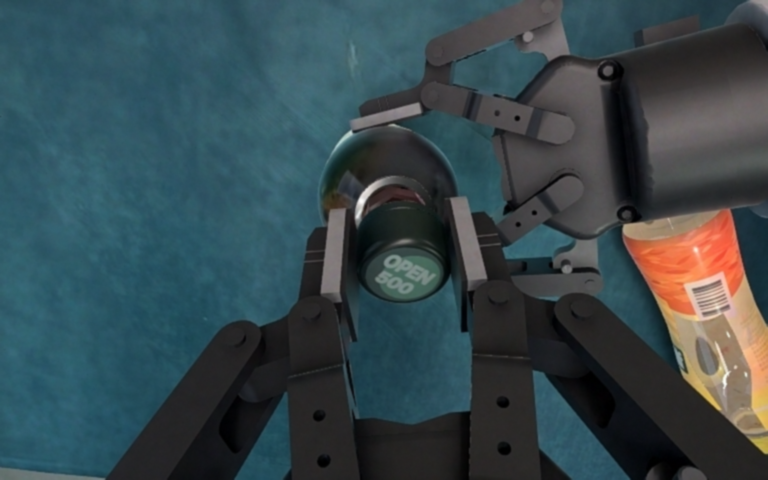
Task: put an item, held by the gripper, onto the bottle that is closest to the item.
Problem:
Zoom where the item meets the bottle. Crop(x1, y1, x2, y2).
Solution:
crop(320, 150, 470, 300)
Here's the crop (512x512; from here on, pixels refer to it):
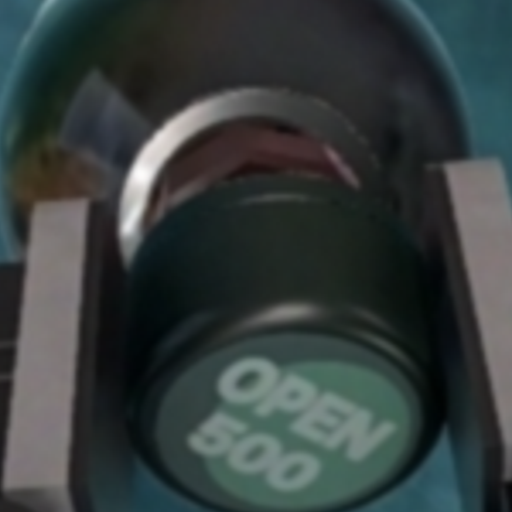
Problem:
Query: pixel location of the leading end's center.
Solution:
[276, 289]
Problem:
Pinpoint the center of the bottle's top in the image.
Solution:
[265, 263]
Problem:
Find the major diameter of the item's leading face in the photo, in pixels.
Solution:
301
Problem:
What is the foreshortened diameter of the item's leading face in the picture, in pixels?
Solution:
223
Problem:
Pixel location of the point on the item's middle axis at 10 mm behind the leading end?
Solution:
[281, 360]
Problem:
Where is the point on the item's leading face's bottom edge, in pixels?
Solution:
[271, 395]
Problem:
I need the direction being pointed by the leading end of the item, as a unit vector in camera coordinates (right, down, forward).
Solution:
[-0.02, -0.68, 0.74]
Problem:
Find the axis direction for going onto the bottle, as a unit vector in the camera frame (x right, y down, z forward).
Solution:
[-0.04, -0.26, 0.96]
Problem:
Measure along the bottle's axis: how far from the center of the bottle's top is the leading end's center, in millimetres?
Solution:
Can't tell exactly from nearly end-on: roughly 0 to 18 mm. A side view would settle it.
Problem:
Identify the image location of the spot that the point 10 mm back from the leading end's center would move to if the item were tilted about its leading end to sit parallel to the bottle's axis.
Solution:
[284, 316]
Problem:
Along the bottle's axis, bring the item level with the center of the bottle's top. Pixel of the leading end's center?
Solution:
[268, 265]
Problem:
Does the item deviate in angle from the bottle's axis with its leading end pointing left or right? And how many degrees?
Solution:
0.8° right
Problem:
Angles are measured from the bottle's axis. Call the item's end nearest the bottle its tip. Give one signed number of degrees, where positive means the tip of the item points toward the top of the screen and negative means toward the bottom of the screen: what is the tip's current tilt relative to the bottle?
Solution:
27.5
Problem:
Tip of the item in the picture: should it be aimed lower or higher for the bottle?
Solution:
lower
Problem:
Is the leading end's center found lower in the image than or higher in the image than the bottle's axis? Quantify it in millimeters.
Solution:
0.2 mm lower
